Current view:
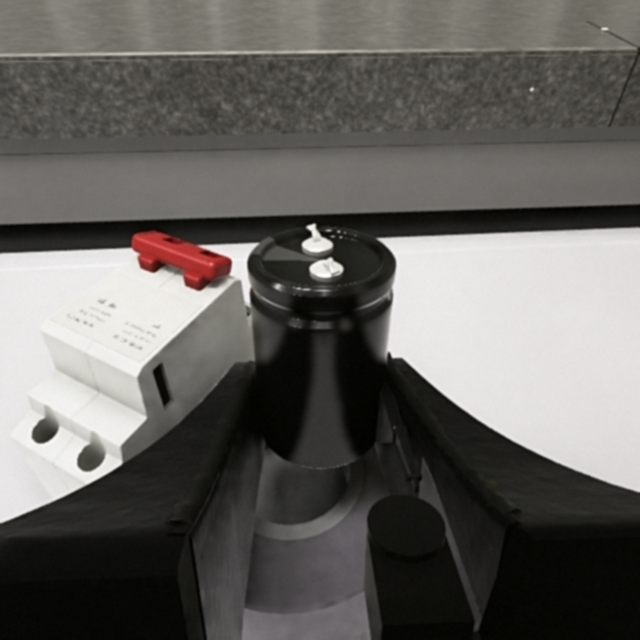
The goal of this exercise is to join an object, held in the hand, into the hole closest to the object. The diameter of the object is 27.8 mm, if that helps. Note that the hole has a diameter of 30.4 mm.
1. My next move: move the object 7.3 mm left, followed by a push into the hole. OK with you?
Not yet. Swing the object's top 9.0° towards the camera, pivoting on its lower end. Then make that move, and slide it straight in.
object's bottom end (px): [320, 424]
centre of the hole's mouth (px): [291, 467]
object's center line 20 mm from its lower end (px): [320, 357]
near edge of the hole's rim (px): [290, 524]
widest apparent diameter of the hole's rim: 118 px
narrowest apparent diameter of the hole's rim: 105 px
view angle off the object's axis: 44.5°
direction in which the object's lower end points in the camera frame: [-0.01, 0.83, 0.56]
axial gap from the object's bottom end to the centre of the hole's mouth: 18.6 mm
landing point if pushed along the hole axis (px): [319, 466]
